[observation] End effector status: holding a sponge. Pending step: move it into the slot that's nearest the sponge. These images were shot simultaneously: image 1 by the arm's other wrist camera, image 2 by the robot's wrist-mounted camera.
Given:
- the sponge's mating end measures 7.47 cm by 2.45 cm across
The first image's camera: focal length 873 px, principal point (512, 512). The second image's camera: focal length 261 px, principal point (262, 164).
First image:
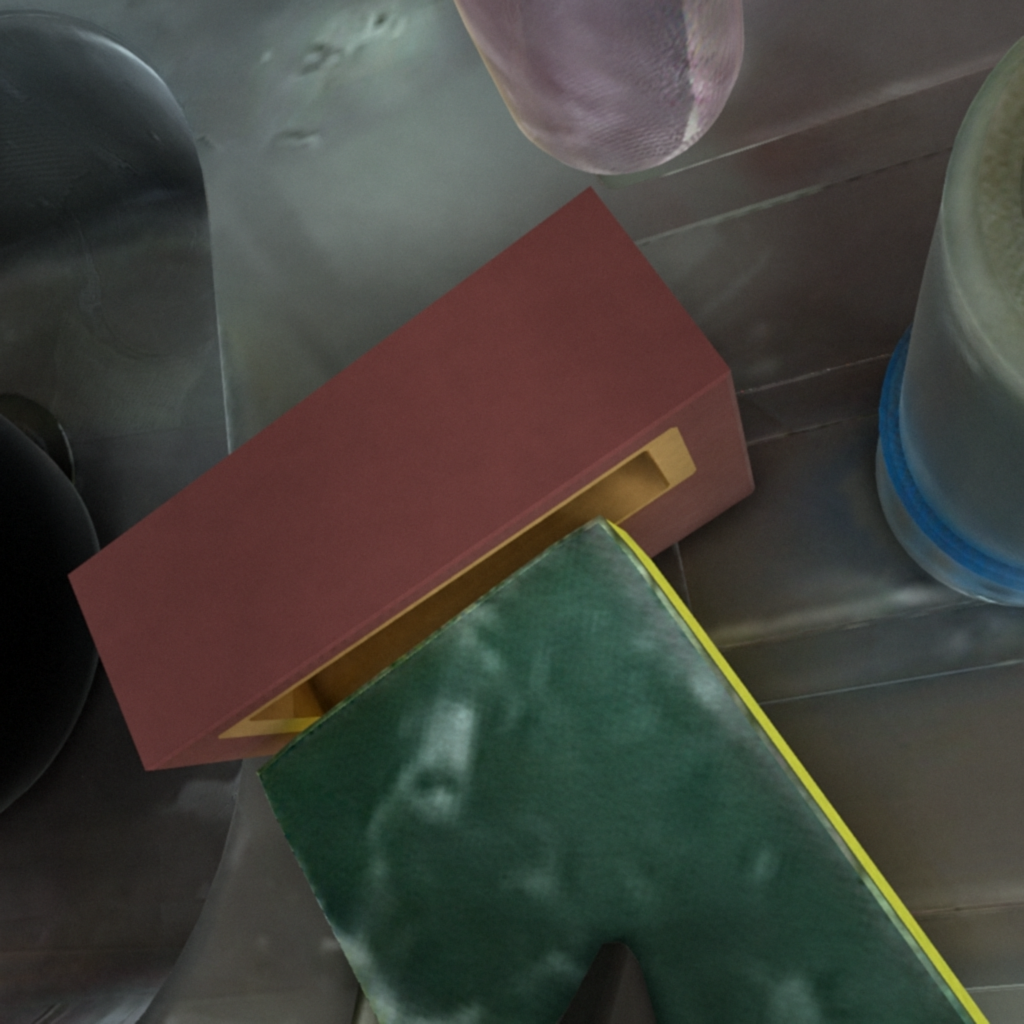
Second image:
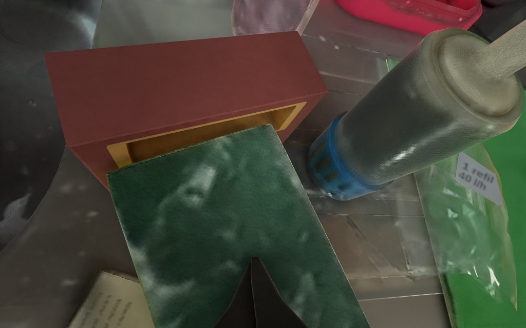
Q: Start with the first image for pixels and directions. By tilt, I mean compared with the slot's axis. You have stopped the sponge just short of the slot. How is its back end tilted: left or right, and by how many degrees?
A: Right, 3°
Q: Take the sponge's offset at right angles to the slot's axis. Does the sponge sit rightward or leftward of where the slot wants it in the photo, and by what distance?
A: Leftward, 7.2 mm
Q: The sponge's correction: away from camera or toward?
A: Toward the camera.
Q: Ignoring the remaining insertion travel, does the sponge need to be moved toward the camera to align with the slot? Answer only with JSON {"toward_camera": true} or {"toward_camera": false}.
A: {"toward_camera": true}
